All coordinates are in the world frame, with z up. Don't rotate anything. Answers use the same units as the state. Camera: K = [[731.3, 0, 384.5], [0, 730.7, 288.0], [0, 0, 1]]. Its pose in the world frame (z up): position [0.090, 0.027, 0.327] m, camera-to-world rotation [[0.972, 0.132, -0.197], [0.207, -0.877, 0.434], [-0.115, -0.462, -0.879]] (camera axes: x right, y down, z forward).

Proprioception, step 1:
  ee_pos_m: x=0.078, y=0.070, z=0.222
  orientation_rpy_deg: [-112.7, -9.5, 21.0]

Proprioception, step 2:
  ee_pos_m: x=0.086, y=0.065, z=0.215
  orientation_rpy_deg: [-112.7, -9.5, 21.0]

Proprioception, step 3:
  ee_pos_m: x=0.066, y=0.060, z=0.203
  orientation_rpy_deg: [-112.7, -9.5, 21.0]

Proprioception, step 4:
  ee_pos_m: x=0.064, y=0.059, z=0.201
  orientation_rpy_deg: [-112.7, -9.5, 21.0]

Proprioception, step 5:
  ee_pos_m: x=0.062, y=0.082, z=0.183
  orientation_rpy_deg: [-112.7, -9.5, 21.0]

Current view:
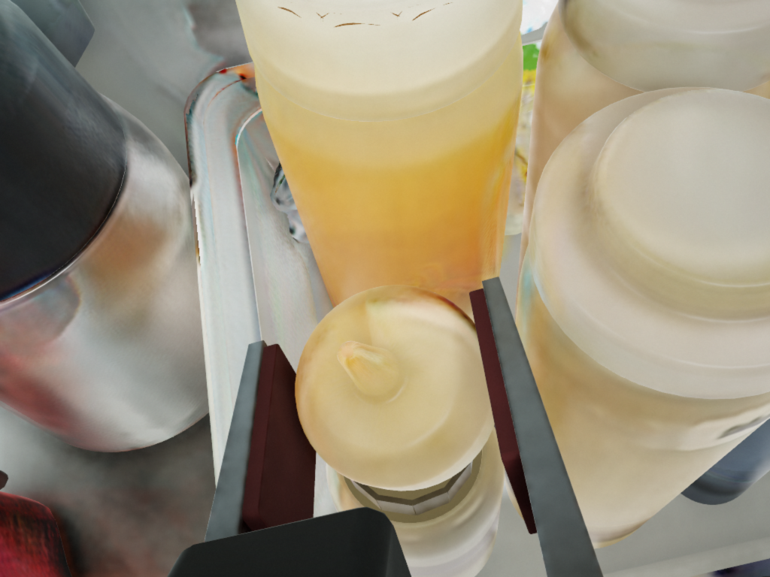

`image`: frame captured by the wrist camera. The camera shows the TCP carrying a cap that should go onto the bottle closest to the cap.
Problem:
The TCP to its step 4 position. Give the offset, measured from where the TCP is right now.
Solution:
x=0.002, y=-0.023, z=0.018
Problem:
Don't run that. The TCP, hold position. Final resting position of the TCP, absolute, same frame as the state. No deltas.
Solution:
x=0.062, y=0.082, z=0.183
